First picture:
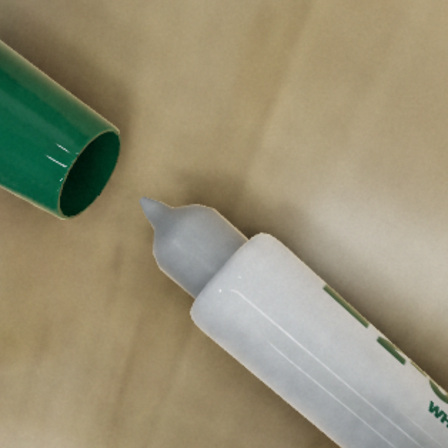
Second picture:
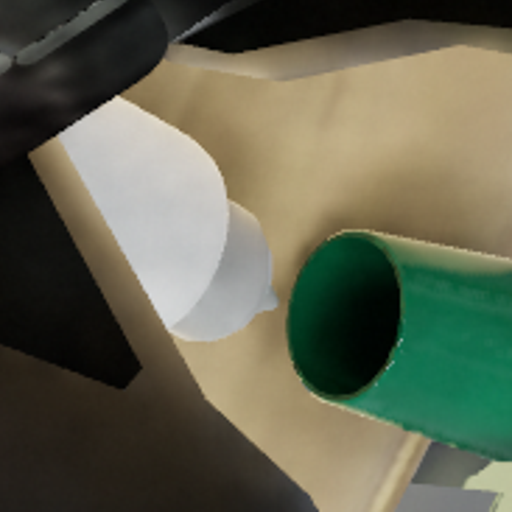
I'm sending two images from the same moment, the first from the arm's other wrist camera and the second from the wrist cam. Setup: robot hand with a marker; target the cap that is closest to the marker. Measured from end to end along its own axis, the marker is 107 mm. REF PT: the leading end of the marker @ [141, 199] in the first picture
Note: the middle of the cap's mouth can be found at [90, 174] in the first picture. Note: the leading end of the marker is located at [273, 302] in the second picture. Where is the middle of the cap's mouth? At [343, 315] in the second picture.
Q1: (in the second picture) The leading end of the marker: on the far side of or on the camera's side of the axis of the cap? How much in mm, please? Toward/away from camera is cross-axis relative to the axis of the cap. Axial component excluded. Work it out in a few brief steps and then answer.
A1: The second picture: leading end at [273, 302], cap at [343, 315]
The first picture: leading end at [141, 199], cap at [90, 174]
Let g be the gap along the axis, d the offset away from the second picture's camera, and s the offset downward in the second picture
s ≈ 0.5 mm
In the second picture it looks 5.9 mm out along the axis: 0.73 g + 0.68 d = 5.9
In the first picture it looks -1.0 mm across the axis (down is positive): -0.78 d - 0.62 s = -1.0
Solving: g = 7.3 mm, d = 0.9 mm
Final answer: far side, 0.9 mm

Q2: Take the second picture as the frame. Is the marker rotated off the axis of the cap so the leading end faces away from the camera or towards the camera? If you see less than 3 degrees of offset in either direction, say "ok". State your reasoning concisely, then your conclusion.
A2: Leading end at [273, 302]
10 mm back along its center line: [196, 263]
If it were straight, that would be at [184, 278]
The difference has a component of 7.1 px towards the camera
At about 7.51 px/mm, that's 7.1 / 7.51 = 0.9 mm
Its back end leans asin(0.9 / 10) = 5° that way, so its leading end points away from the camera
Final answer: away

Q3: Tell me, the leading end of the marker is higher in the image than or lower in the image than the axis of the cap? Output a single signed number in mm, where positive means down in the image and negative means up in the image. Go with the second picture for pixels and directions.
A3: +0.5

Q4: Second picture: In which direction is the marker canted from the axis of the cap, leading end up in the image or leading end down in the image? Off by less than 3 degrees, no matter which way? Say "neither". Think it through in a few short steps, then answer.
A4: Leading end at [273, 302]
10 mm back along its center line: [196, 263]
If it were straight, that would be at [184, 278]
The difference has a component of 17.7 px up in the image
At about 12.4 px/mm, that's 17.7 / 12.4 = 1.4 mm
Its back end leans asin(1.4 / 10) = 8° that way, so its leading end points down in the image
Final answer: down
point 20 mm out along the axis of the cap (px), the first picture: [216, 254]
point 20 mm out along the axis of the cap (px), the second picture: [166, 266]
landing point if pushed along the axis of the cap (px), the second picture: [335, 319]
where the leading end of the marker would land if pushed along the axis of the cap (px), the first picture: [94, 169]

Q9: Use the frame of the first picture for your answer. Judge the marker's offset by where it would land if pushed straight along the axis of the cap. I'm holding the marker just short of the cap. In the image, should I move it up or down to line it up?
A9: down

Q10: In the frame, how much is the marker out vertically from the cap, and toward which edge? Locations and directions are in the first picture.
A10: 1.0 mm, toward the top edge
